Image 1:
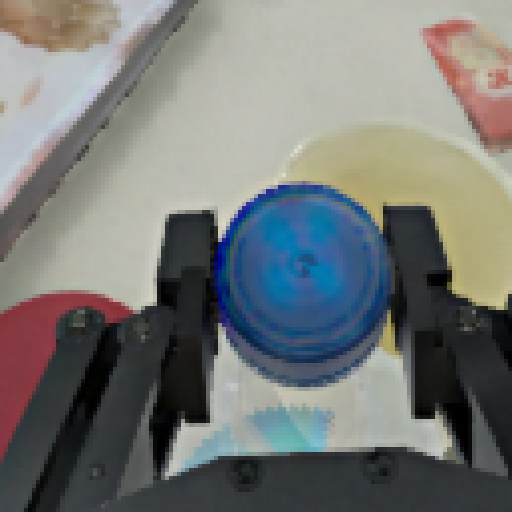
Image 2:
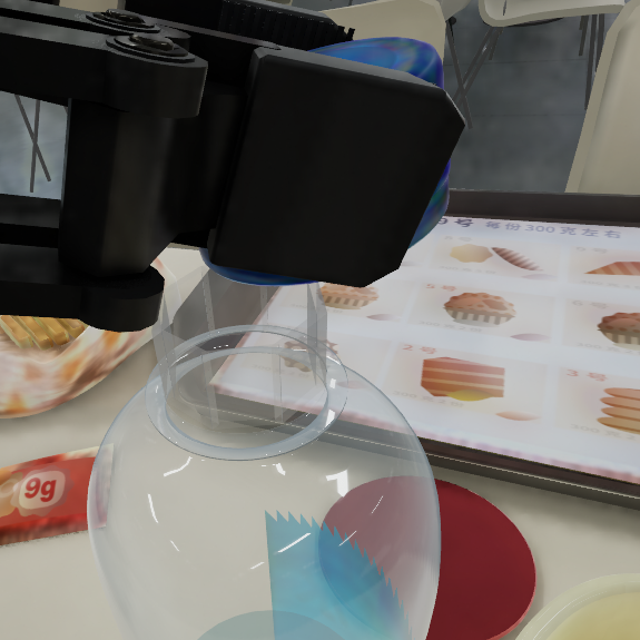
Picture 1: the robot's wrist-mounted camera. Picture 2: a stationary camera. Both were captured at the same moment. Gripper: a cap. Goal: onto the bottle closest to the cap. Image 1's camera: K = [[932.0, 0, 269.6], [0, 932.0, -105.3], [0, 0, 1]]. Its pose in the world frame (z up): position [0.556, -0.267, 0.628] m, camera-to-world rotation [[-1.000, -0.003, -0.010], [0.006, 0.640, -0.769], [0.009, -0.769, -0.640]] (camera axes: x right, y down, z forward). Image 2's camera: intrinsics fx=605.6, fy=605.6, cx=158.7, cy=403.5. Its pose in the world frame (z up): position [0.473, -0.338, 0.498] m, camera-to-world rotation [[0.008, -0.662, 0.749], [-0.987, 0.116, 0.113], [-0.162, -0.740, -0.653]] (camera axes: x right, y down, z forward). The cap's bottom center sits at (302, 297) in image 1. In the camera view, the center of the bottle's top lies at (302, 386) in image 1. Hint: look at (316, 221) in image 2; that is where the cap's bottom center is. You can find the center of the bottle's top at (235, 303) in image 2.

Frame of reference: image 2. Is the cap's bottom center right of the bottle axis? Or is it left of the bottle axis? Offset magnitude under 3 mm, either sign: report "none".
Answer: Right
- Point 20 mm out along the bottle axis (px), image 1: (305, 336)
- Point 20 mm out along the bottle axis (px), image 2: (223, 166)
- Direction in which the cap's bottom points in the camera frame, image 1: [0.02, 0.67, 0.75]
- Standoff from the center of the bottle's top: 10.9 mm
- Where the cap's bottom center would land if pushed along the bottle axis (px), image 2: (316, 293)
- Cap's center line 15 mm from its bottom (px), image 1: (302, 267)
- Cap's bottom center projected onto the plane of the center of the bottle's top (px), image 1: (301, 325)
